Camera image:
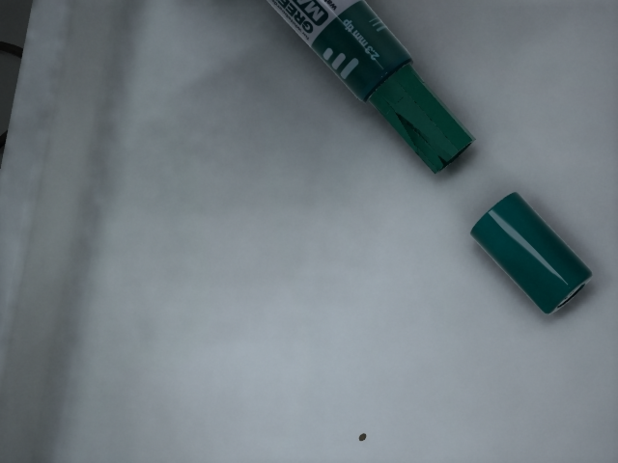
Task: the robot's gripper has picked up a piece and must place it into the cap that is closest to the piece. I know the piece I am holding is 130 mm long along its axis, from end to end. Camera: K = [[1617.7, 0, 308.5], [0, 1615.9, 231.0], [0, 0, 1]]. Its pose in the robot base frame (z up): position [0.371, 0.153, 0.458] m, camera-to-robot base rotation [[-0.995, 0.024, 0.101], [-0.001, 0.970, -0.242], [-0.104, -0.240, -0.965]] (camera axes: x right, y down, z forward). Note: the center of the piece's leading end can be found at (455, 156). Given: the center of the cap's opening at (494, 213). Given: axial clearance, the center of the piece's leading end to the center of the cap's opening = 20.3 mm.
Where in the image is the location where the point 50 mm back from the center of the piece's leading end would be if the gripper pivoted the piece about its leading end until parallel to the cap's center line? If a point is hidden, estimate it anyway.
(341, 35)

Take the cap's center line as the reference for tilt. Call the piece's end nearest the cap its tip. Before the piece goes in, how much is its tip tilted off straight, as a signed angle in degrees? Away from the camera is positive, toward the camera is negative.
+9°

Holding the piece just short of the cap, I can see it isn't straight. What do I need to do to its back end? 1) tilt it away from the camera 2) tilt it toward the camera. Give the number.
1

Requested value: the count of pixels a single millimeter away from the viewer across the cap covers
0.6

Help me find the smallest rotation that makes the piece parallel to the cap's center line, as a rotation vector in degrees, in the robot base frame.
[7, 6, 0]

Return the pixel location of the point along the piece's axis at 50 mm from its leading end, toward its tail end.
(340, 27)

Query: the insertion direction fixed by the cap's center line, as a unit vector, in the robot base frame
[-0.65, 0.76, 0.00]

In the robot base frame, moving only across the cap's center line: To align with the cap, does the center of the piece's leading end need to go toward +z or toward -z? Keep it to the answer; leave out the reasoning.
+z

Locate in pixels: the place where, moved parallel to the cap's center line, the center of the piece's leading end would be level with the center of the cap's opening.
(503, 207)

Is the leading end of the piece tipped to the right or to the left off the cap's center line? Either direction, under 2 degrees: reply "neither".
neither

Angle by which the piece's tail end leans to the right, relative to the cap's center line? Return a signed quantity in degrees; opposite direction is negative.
1

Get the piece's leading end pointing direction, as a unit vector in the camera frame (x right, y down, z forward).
[0.65, 0.75, -0.10]

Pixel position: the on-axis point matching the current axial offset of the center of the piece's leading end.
(445, 161)
